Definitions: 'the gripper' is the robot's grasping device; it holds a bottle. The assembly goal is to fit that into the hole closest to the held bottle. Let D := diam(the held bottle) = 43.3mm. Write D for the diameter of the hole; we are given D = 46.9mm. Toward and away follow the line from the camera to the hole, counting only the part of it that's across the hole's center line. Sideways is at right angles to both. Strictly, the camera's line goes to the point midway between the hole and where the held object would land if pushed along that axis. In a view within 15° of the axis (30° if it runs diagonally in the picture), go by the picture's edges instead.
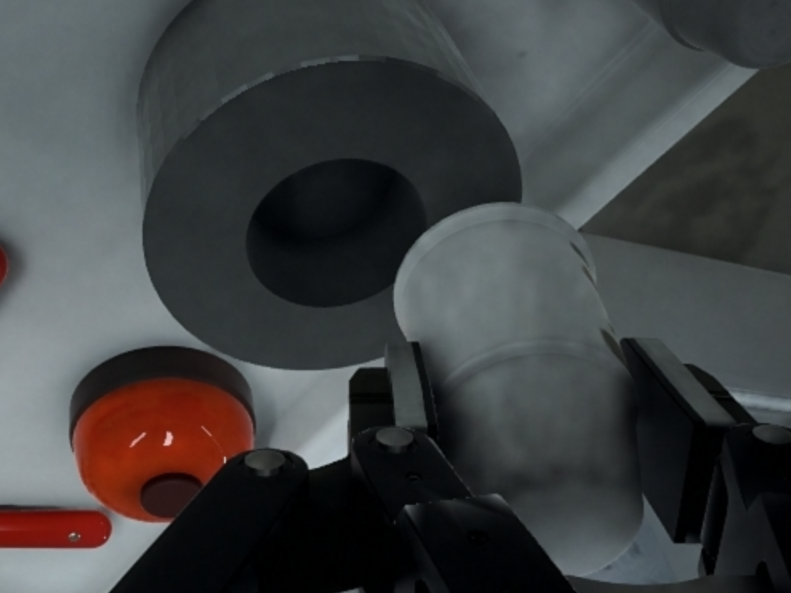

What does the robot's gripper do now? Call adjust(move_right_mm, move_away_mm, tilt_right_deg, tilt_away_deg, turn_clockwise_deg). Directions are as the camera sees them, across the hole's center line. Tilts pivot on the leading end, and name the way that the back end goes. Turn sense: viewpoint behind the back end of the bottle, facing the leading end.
adjust(-29.5, 2.0, 7, 11, 0)
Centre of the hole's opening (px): (337, 238)
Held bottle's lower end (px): (492, 289)
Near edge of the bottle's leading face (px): (468, 205)
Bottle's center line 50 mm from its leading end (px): (535, 449)
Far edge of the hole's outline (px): (365, 299)
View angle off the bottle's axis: 35°
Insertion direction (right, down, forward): [-0.17, -0.71, 0.68]
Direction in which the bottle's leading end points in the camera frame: [0.01, -0.62, 0.78]
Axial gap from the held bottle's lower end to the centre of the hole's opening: 39 mm
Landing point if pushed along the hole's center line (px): (444, 188)
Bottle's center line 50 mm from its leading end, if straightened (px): (578, 470)
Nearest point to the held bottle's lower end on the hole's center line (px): (369, 343)
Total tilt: 13°
